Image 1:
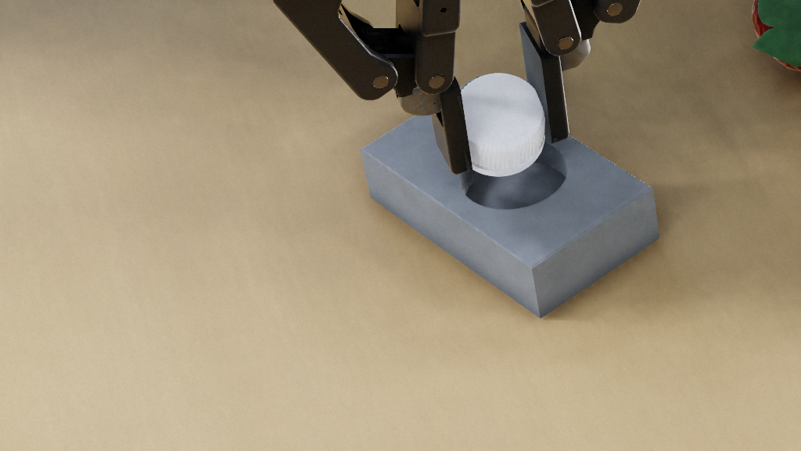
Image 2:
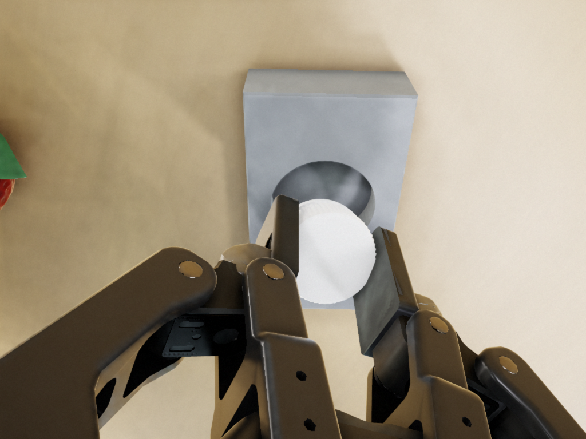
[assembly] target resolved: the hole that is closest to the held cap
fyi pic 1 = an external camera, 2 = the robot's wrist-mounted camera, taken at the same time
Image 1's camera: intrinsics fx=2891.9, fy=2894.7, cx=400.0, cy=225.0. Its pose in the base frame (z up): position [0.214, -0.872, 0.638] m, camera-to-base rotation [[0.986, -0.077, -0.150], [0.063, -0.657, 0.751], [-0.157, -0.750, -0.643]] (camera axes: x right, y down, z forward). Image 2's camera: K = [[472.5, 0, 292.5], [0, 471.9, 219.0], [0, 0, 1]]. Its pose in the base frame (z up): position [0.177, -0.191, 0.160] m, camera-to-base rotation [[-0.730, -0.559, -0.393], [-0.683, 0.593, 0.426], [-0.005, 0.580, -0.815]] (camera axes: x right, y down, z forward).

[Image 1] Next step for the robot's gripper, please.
Swing the held cap's back end 6° left and 24° to the far side, pivoting on its leading end. Move the held cap 2.8 mm right and 7.0 mm to the near side. Then guide it straight in.
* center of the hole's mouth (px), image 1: (513, 173)
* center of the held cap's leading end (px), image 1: (498, 135)
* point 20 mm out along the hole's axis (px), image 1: (505, 127)
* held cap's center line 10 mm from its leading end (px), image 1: (498, 121)
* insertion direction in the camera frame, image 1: [0.16, 0.75, 0.64]
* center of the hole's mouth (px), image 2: (322, 207)
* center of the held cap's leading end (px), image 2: (318, 244)
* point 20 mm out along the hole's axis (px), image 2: (325, 242)
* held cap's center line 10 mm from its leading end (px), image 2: (324, 252)
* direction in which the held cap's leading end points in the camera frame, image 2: [-0.15, -0.21, 0.97]
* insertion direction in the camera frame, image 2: [0.00, -0.58, 0.81]
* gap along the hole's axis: 11.7 mm
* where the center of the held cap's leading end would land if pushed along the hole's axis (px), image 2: (317, 224)
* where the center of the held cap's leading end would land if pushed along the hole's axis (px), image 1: (502, 162)
